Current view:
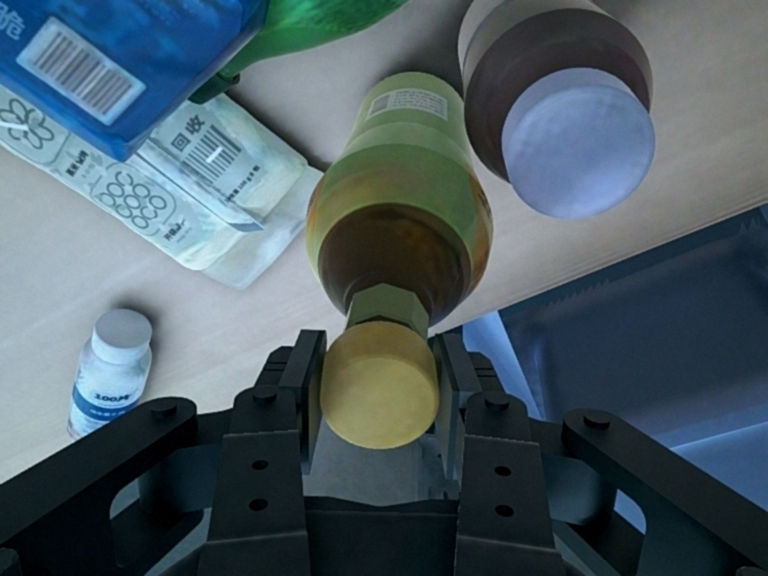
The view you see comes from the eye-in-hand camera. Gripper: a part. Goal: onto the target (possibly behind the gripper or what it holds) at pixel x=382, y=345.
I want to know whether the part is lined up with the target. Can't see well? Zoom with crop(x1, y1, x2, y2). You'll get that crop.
crop(290, 270, 460, 440)
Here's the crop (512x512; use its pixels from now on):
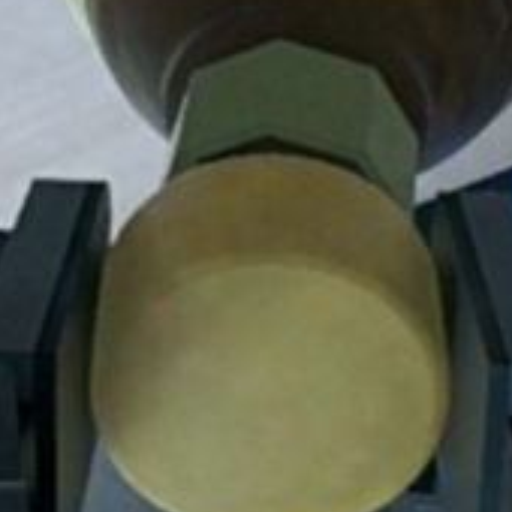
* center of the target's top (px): [279, 226]
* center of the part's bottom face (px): [268, 296]
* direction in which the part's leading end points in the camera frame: [-0.01, -0.43, 0.90]
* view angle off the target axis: 42.5 degrees
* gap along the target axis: 10 mm
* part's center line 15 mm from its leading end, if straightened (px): [250, 421]
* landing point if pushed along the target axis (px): [279, 223]

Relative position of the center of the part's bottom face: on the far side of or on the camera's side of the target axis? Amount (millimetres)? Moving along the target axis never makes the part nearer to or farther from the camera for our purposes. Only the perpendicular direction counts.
0 mm

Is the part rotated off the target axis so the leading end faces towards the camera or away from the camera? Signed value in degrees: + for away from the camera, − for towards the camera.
11.6

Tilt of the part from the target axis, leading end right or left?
left
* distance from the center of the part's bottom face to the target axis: 0 mm
